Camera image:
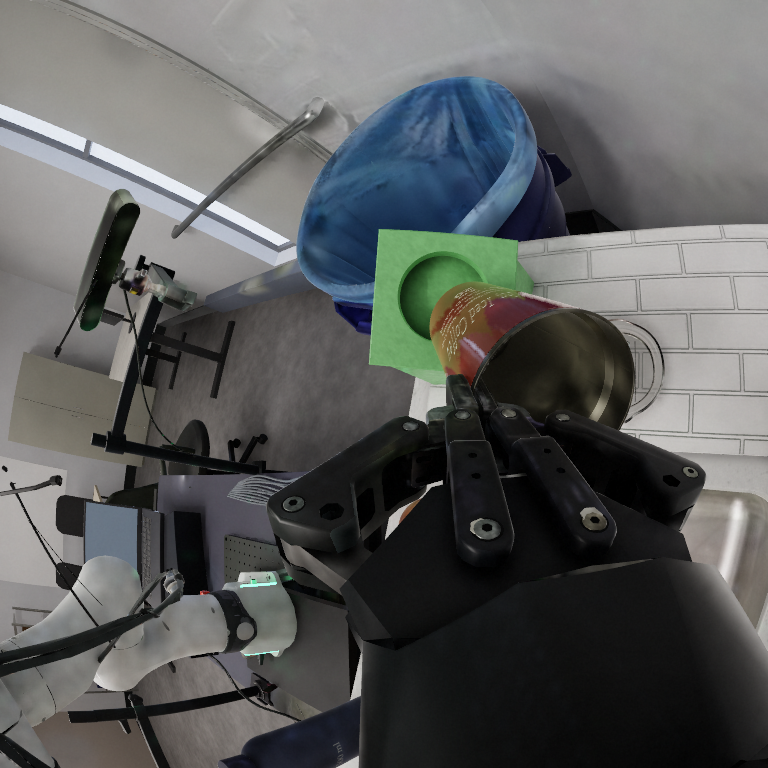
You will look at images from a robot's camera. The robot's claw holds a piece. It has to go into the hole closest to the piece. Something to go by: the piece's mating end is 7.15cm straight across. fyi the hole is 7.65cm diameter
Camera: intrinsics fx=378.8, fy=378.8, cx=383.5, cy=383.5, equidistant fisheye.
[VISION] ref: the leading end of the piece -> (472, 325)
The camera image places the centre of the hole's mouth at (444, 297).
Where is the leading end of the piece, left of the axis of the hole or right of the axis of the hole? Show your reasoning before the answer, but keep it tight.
Leading end at (472, 325), hole at (444, 297)
Gap along the axis ≈ 15.7 mm
Pushed straight in, it lands at (470, 325)
Its miss has a component of 26.8 px right
Scale that way ≈ 1.22 px/mm
Offset = 26.8 / 1.22 = 22.0 mm
Final answer: Right

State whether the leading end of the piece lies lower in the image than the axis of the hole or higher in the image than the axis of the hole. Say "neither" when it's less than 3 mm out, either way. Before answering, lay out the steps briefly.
Leading end at (472, 325), hole at (444, 297)
Gap along the axis ≈ 15.7 mm
Pushed straight in, it lands at (470, 325)
Its miss has a component of 27.7 px down in the image
Scale that way ≈ 1.22 px/mm
Offset = 27.7 / 1.22 = 22.7 mm
Final answer: Lower

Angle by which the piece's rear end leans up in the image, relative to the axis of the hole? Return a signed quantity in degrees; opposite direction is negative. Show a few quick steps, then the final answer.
Leading end at (472, 325)
50 mm back along its center line: (494, 344)
If it were straight, that would be at (480, 325)
The difference has a component of 18.6 px down in the image
At about 1.54 px/mm, that's 18.6 / 1.54 = 12.1 mm
Its rear end leans asin(12.1 / 50) = 14° that way, so its leading end points up in the image
Final answer: -14

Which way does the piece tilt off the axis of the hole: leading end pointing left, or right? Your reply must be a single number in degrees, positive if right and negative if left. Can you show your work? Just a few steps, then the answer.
Leading end at (472, 325)
50 mm back along its center line: (494, 344)
If it were straight, that would be at (480, 325)
The difference has a component of 15.0 px right
At about 1.51 px/mm, that's 15.0 / 1.51 = 9.9 mm
Its rear end leans asin(9.9 / 50) = 11° that way, so its leading end points left
Final answer: -11
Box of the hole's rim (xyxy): [397, 251, 490, 343]
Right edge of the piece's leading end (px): (513, 324)
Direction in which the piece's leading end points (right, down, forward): [-0.07, -0.39, 0.92]
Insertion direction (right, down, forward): [0.14, -0.15, 0.98]
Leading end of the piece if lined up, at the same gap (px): (444, 295)
